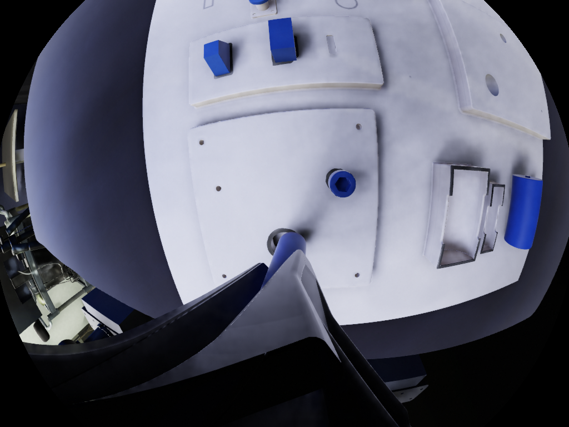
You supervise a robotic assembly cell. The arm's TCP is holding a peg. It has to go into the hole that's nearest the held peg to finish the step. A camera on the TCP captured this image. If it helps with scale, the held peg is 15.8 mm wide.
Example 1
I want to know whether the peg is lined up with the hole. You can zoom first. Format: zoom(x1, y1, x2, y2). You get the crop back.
zoom(240, 180, 340, 280)
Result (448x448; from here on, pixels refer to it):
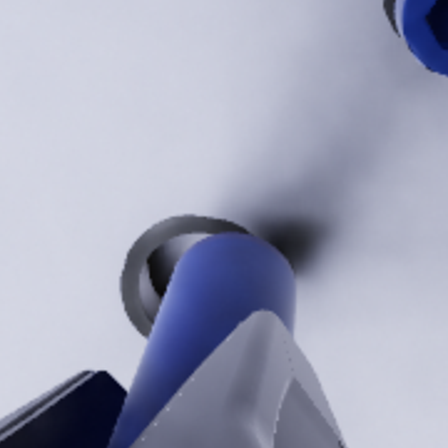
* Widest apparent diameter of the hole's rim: 128 px
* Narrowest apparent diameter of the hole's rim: 114 px
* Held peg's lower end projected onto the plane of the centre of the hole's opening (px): (238, 268)
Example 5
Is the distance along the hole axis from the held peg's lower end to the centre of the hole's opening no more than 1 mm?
No
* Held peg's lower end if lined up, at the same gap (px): (194, 313)
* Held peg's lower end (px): (234, 289)
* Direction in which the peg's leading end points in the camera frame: [0.13, -0.28, 0.95]
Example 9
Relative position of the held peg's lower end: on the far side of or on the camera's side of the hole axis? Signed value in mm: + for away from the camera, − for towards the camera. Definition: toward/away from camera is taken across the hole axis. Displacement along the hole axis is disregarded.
-4.7
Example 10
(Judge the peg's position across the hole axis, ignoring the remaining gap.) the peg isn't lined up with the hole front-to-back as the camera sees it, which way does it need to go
back, away from the camera
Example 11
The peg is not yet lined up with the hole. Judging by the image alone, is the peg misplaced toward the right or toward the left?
Toward the right
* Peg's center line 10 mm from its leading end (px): (226, 325)
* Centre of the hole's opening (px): (200, 292)
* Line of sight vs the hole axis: 26.1 degrees
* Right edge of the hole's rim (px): (263, 306)
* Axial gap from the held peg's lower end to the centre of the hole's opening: 6.5 mm
